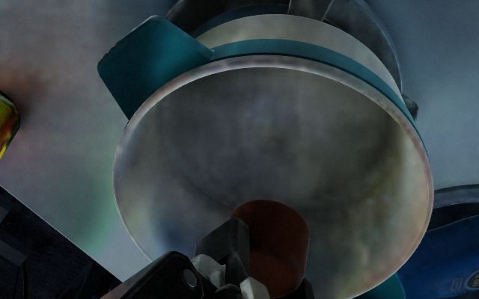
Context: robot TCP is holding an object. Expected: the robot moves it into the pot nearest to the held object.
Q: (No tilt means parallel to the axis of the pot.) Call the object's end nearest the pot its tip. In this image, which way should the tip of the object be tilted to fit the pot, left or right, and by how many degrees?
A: Left, 6 degrees
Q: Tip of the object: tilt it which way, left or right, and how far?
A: 6° to the left
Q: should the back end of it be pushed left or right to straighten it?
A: right
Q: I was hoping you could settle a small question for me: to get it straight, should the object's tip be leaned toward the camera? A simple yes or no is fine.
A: No
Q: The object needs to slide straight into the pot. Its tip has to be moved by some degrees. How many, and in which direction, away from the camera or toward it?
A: 6 degrees, away from the camera.
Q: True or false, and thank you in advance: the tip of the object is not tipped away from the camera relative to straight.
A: True
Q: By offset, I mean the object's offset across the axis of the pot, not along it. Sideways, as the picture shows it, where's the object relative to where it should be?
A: Too far right
